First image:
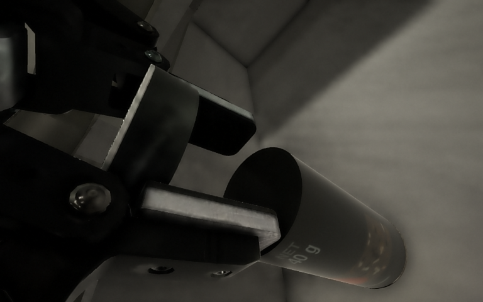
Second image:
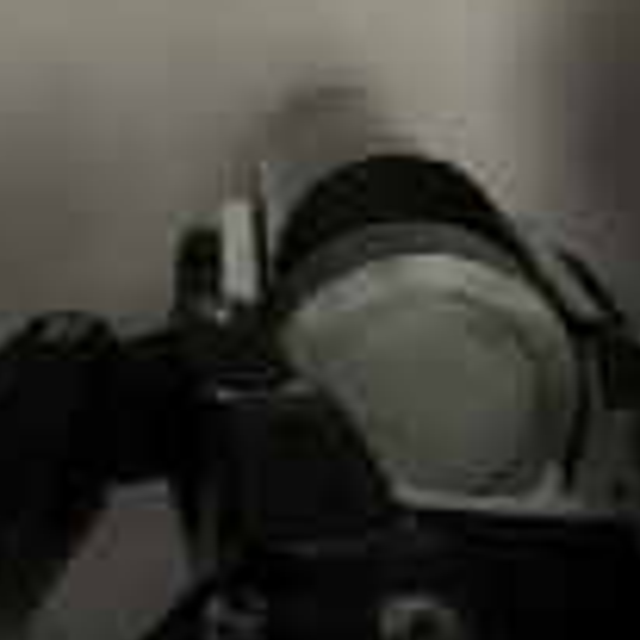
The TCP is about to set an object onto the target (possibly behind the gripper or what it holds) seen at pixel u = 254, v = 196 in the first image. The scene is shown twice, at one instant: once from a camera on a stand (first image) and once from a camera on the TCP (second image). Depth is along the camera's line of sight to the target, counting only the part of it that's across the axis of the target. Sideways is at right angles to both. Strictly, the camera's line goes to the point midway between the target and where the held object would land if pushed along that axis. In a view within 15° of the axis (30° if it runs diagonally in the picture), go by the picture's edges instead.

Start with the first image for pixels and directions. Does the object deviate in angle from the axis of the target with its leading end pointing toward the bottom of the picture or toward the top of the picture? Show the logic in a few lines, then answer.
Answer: Leading end at (164, 150)
10 mm back along its center line: (129, 136)
If it were straight, that would be at (130, 134)
The difference has a component of 2.4 px toward the bottom of the picture
At about 3.71 px/mm, that's 2.4 / 3.71 = 0.6 mm
Its tail end leans asin(0.6 / 10) = 3° that way, so its leading end points toward the top of the picture
Answer: Up
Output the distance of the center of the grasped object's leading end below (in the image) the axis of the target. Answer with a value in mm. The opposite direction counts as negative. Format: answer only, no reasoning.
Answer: -1.2
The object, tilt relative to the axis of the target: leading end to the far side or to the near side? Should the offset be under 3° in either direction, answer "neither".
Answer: neither
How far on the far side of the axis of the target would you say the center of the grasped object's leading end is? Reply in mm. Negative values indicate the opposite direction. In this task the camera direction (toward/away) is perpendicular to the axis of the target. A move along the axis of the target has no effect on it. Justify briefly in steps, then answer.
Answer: The first image: leading end at (164, 150), target at (254, 196)
The second image: leading end at (400, 357), target at (391, 266)
Let g be the gap along the axis, d the offset away from the first image's camera, and s the offset downward in the first image
s ≈ -1.2 mm
In the first image it looks 29.8 mm out along the axis: 0.77 g + 0.63 d + 0.01 s = 29.8
In the second image it looks -4.4 mm across the axis (right is positive): -0.96 d + 0.26 s = -4.4
Solving: g = 35.2 mm, d = 4.3 mm
Answer: 4.3
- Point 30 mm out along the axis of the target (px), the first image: (181, 162)
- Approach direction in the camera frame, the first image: [0.74, 0.44, 0.51]
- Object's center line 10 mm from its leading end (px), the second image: (413, 393)
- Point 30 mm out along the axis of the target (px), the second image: (423, 331)
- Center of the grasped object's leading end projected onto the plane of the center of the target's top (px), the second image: (368, 276)
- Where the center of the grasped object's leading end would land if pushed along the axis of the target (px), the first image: (249, 190)
